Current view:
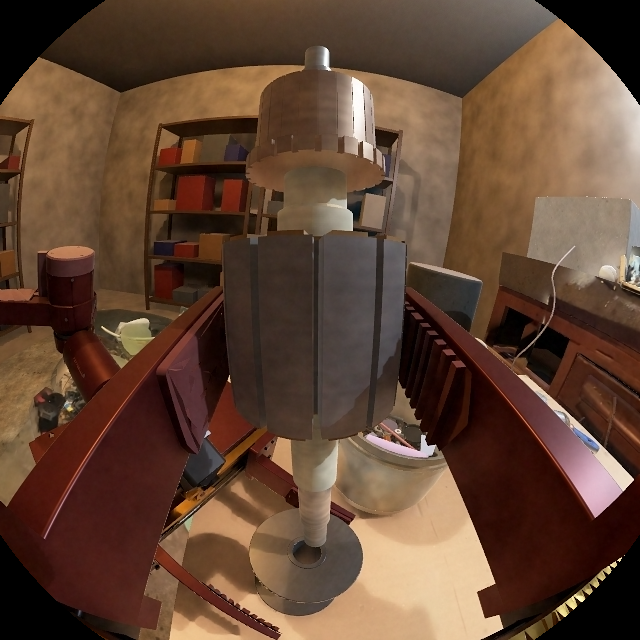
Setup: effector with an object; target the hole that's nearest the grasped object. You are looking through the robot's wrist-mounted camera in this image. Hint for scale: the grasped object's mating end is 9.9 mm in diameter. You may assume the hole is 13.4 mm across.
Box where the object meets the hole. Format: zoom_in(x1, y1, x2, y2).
zoom_in(250, 480, 350, 580)
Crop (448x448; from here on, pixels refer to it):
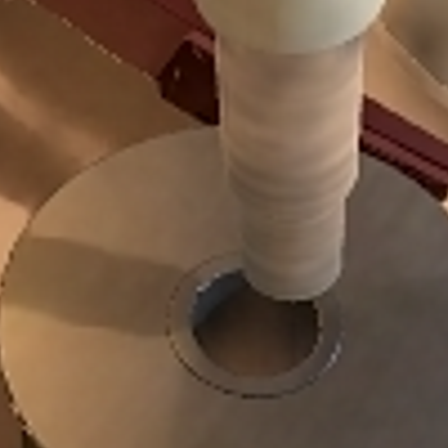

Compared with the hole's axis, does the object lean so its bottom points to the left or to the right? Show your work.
Bottom at [291, 266]
30 mm back along its center line: [290, 99]
If it were straight, that would be at [336, 135]
The difference has a component of 55.4 px to the left
At about 11.92 px/mm, that's 55.4 / 11.92 = 4.6 mm
Its rear end leans asin(4.6 / 30) = 9° that way, so its bottom points to the right
Answer: right

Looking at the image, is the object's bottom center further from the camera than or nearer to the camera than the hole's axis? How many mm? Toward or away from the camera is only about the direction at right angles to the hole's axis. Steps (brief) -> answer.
Bottom at [291, 266], hole at [255, 322]
Gap along the axis ≈ 12.7 mm
Pushed straight in, it lands at [277, 306]
Its miss has a component of 20.5 px further from the camera
Scale that way ≈ 7.72 px/mm
Offset = 20.5 / 7.72 = 2.7 mm
Answer: further, 2.7 mm

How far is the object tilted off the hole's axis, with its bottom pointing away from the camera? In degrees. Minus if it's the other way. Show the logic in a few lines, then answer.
Bottom at [291, 266]
30 mm back along its center line: [290, 99]
If it were straight, that would be at [336, 135]
The difference has a component of 26.1 px further from the camera
At about 9.51 px/mm, that's 26.1 / 9.51 = 2.7 mm
Its rear end leans asin(2.7 / 30) = 5° that way, so its bottom points nearer to the camera
Answer: -5
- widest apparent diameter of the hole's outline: 129 px
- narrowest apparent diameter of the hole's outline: 105 px
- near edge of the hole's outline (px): [237, 373]
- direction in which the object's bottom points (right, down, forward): [-0.01, 0.98, 0.21]
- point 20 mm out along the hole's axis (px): [277, 256]
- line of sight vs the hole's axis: 21°
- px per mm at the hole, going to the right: 9.3
